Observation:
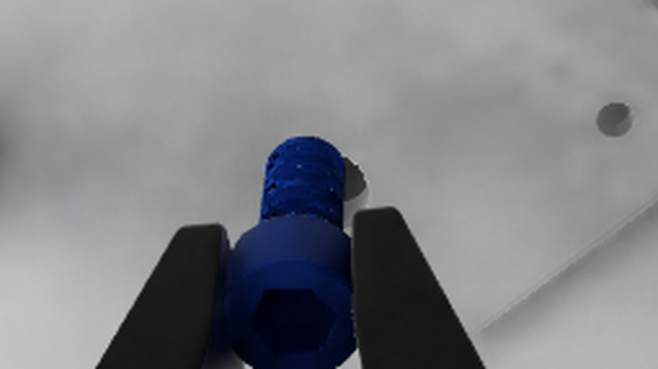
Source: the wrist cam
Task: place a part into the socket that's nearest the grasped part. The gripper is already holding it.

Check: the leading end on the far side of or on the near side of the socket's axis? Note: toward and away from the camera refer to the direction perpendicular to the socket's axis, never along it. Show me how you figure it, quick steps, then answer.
Leading end at [305, 168], socket at [327, 193]
Gap along the axis ≈ 10.0 mm
Pushed straight in, it lands at [315, 138]
Its miss has a component of 49.1 px to the near side
Scale that way ≈ 8.74 px/mm
Offset = 49.1 / 8.74 = 5.6 mm
Final answer: Near side
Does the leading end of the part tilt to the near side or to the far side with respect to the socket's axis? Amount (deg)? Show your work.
If it were straight, the part would be seen about 20° from end-on
It's seen about 28° from end-on
Its back end leans 28 - 20 = 8° to the far side, so its leading end points to the near side
Final answer: Near side, 8 degrees
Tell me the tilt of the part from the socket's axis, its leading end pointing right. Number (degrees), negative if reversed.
-6
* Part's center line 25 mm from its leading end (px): [294, 301]
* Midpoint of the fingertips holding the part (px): [284, 254]
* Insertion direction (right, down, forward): [0.07, -0.36, 0.93]
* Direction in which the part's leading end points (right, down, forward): [0.01, -0.50, 0.86]
